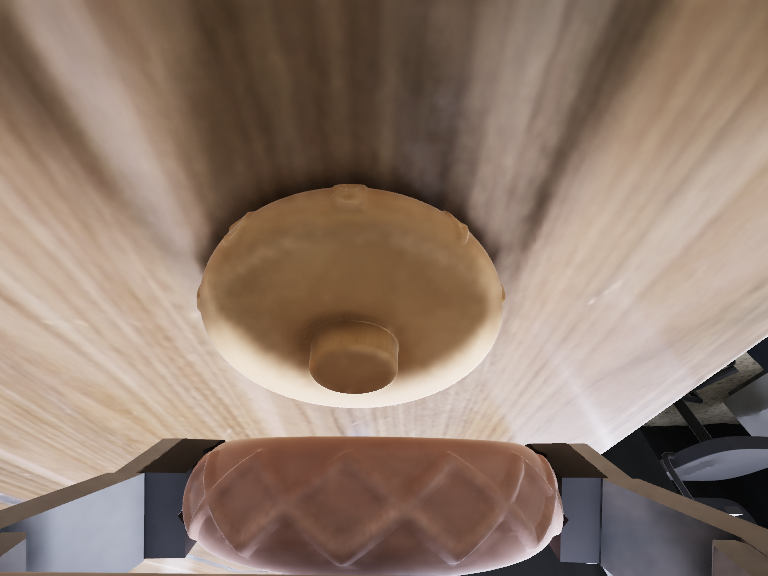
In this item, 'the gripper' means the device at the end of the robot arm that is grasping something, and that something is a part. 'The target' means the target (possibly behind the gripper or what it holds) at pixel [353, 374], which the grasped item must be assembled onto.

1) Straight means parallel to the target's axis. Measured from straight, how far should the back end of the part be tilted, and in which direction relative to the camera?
17.7°, toward the camera
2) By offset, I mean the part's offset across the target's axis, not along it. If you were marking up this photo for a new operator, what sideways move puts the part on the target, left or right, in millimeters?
Left, 6 mm
